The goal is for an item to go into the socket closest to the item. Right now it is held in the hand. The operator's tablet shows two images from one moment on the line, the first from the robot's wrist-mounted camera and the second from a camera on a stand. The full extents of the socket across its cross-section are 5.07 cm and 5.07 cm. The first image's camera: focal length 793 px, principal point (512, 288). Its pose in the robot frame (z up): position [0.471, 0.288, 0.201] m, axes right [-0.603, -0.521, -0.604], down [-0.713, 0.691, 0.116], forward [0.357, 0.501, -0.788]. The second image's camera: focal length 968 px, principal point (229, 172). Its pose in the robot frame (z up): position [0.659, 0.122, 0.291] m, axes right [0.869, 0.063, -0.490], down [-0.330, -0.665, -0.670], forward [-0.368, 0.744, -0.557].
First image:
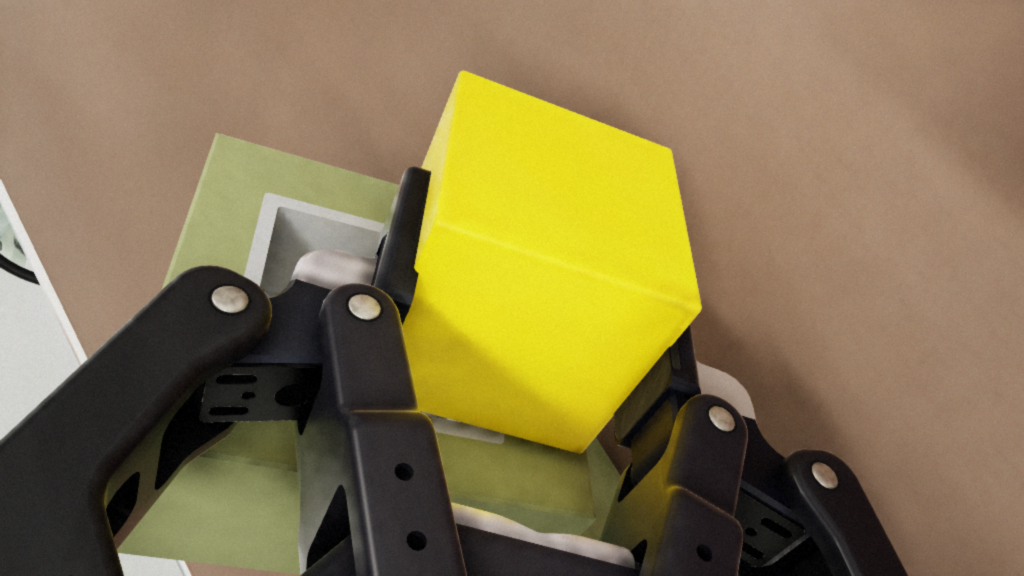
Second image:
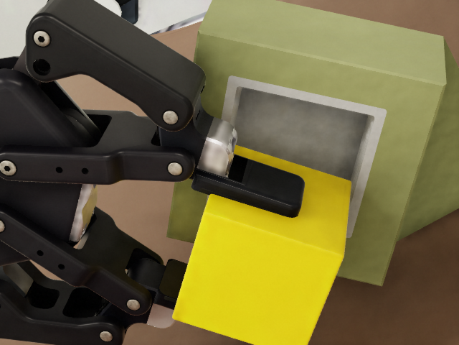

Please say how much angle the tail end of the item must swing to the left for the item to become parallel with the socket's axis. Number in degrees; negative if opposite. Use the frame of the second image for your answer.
0
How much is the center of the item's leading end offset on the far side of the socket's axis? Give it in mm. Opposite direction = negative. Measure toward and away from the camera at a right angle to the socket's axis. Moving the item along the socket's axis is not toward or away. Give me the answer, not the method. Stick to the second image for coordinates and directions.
+23.8
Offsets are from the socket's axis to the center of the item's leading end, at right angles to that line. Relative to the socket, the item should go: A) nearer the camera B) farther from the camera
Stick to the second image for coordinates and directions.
A
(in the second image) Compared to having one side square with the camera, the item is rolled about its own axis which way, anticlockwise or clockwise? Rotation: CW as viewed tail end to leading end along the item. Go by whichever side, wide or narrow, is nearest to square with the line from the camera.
Clockwise
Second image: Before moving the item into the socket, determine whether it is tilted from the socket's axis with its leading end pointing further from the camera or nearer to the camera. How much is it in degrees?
Further, 1 deg
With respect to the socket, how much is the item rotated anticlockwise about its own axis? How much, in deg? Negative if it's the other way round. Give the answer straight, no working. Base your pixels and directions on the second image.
-6
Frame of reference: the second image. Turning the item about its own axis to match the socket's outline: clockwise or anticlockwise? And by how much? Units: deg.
Anticlockwise, 6 deg
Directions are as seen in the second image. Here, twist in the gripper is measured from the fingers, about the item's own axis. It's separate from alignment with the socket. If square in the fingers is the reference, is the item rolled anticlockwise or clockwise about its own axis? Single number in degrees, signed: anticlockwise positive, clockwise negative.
+1
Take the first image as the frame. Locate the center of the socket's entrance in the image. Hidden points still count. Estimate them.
(377, 310)
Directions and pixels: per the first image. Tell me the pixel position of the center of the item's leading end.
(481, 339)
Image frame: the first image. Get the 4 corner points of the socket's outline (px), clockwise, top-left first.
(278, 205), (481, 259), (488, 427), (238, 379)
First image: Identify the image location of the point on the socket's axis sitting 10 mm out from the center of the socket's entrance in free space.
(390, 280)
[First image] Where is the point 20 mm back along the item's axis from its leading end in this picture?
(515, 280)
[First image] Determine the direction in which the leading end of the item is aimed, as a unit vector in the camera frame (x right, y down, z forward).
[-0.38, 0.66, 0.65]
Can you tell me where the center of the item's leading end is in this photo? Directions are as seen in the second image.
(271, 212)
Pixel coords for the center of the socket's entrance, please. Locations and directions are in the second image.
(292, 159)
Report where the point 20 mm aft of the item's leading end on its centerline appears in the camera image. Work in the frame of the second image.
(265, 241)
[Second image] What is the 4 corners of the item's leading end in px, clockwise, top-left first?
(227, 141), (352, 180), (313, 279), (196, 242)
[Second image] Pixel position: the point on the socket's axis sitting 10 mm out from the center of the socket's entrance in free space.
(289, 173)
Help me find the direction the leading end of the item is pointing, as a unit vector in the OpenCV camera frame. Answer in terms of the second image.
[0.16, -0.50, 0.85]
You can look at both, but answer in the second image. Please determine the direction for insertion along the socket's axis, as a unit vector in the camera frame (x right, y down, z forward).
[0.16, -0.52, 0.84]
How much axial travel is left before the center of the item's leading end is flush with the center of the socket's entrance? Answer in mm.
1.8 mm
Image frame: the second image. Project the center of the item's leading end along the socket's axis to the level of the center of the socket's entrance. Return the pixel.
(272, 209)
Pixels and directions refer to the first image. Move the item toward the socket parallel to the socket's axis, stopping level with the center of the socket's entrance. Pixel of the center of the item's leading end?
(478, 344)
